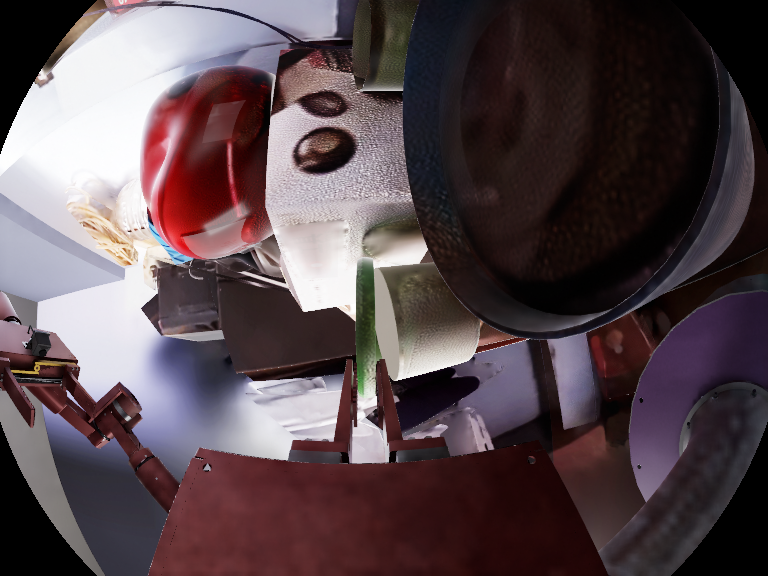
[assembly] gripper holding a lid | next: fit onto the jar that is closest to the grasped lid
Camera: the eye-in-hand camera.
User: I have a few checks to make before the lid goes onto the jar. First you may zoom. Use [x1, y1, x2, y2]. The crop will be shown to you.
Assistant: [290, 190, 550, 450]
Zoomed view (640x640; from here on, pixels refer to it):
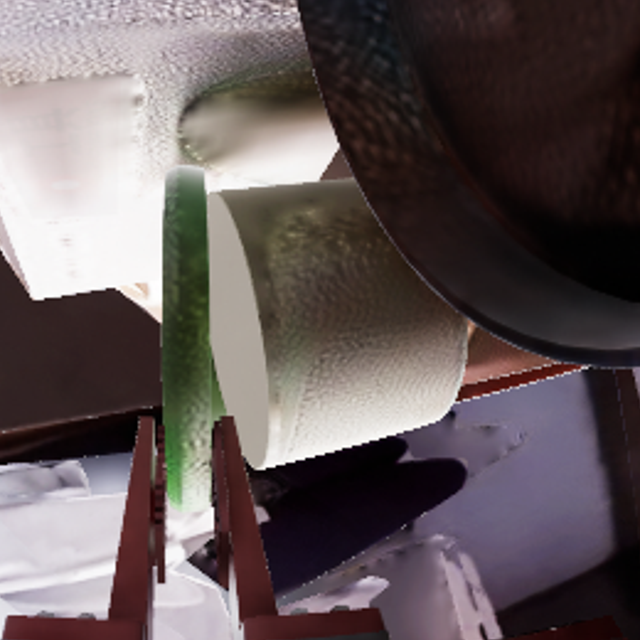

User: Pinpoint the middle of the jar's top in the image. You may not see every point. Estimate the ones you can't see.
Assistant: [229, 331]

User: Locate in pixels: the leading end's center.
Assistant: [204, 338]

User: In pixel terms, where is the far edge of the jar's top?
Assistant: [208, 335]

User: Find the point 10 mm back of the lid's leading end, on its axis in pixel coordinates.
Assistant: [176, 339]

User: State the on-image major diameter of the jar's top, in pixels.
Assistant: 283 px

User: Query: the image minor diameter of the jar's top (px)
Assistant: 52 px

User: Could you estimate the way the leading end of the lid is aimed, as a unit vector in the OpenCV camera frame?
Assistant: [1.00, -0.01, 0.07]

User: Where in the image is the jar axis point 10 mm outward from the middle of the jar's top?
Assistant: [204, 335]

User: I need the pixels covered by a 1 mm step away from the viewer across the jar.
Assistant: 0.4

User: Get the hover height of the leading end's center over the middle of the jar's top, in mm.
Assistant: 14.4 mm

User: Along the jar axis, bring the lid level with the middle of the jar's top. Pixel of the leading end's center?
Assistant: [244, 332]

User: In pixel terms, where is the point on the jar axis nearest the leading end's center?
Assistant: [193, 337]

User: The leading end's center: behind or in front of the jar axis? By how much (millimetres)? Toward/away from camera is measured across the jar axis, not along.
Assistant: Unclear from this view: somewhere between 38.0 mm in front and 15.0 mm in front. A closer look or another angle would help.

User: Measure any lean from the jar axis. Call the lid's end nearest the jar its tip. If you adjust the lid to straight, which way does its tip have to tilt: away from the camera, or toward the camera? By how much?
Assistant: Away from the camera, 7 degrees

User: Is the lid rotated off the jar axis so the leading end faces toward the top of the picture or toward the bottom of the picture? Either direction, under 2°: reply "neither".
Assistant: Down

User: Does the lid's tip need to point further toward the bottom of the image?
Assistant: No
